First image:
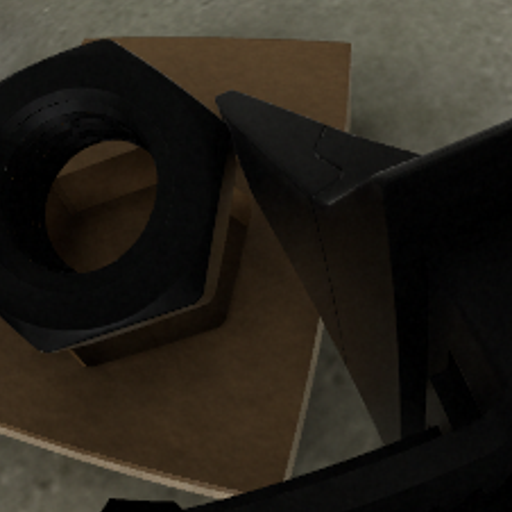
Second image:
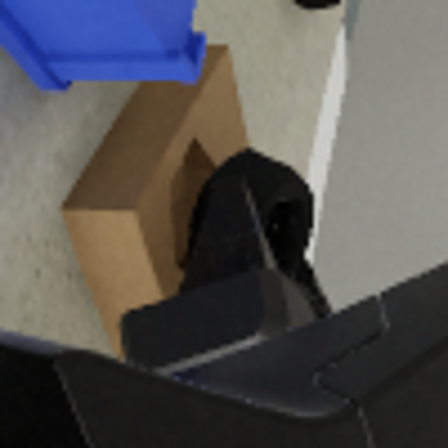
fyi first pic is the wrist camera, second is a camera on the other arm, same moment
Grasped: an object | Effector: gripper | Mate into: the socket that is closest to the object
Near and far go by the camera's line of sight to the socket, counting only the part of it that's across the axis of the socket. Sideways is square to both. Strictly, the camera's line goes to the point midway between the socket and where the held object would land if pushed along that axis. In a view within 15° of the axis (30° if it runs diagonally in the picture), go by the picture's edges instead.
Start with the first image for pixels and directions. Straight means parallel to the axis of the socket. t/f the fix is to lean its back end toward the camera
false
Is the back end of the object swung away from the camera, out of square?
No
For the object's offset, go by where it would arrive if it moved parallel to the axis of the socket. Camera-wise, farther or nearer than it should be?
Farther
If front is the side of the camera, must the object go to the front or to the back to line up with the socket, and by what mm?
To the front, 1.1 mm.
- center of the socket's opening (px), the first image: (128, 244)
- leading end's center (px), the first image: (111, 211)
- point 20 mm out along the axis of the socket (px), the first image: (103, 199)
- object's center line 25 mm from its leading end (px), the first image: (77, 191)
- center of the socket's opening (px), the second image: (198, 215)
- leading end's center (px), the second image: (226, 213)
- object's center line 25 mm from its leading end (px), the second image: (272, 235)
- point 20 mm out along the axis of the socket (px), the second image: (240, 216)
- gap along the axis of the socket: 13.5 mm
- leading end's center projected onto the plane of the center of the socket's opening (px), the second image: (198, 212)
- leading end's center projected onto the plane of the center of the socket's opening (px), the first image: (127, 240)
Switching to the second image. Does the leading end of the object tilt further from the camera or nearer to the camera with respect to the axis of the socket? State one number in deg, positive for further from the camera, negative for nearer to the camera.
13
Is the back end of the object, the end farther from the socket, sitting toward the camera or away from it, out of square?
Toward the camera
